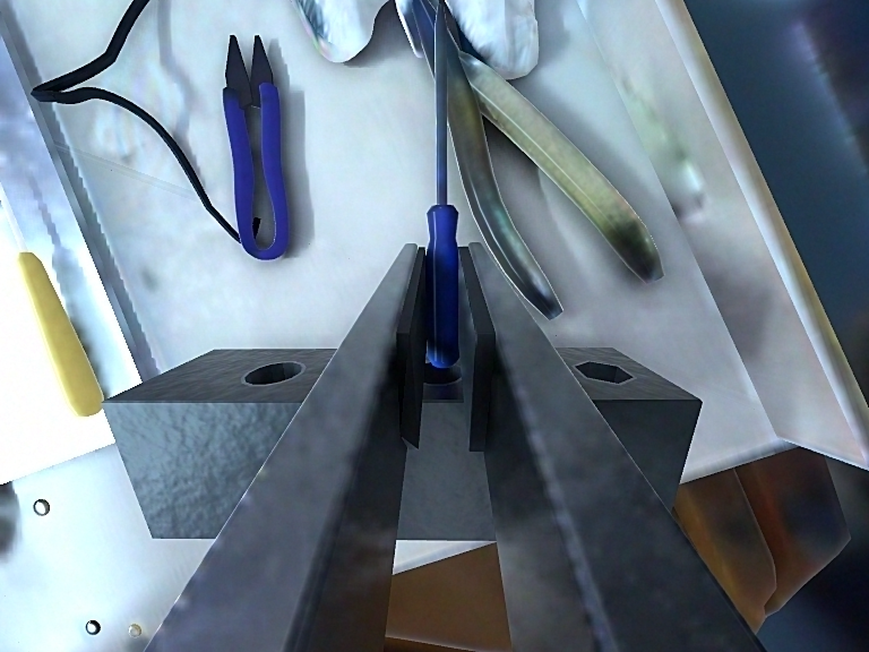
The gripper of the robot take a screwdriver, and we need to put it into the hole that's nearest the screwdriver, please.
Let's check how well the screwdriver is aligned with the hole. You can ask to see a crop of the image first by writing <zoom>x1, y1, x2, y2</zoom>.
<zoom>350, 240, 520, 410</zoom>
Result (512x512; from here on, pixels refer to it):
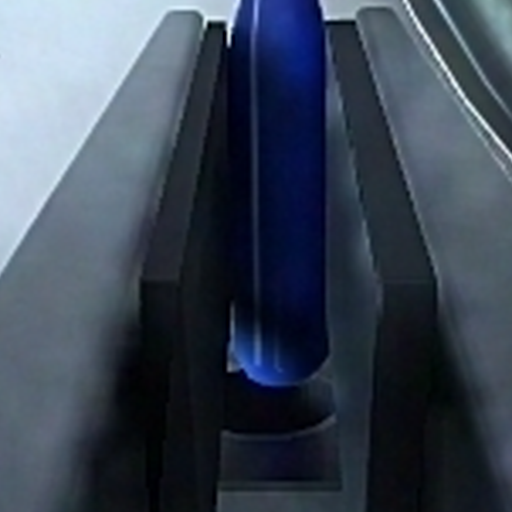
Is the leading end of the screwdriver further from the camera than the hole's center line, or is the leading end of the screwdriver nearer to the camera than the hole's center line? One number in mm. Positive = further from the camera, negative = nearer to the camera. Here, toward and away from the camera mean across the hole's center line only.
+5.4
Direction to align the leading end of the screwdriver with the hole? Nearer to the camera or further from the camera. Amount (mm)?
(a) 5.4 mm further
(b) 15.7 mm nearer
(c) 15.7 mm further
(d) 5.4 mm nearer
d
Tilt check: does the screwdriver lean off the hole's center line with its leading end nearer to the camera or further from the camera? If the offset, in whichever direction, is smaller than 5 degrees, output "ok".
ok
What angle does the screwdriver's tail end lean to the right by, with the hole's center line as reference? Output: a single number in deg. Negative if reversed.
0
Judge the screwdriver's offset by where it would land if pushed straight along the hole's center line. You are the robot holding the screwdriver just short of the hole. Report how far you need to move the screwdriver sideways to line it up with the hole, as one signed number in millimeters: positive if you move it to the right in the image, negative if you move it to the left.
-2.2 mm
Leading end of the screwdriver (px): (281, 371)
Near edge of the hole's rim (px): (261, 435)
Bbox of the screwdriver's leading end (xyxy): [239, 355, 324, 390]
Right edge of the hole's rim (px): (339, 398)
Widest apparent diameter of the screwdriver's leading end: 84 px
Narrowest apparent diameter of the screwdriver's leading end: 35 px
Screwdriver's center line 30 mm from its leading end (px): (280, 106)
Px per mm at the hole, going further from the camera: 4.0
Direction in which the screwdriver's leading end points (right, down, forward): [0.01, 0.96, 0.29]
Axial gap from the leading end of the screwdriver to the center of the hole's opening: 0.8 mm
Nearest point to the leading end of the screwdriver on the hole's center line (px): (262, 392)
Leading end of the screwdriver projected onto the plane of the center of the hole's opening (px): (281, 378)
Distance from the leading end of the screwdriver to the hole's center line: 5.8 mm
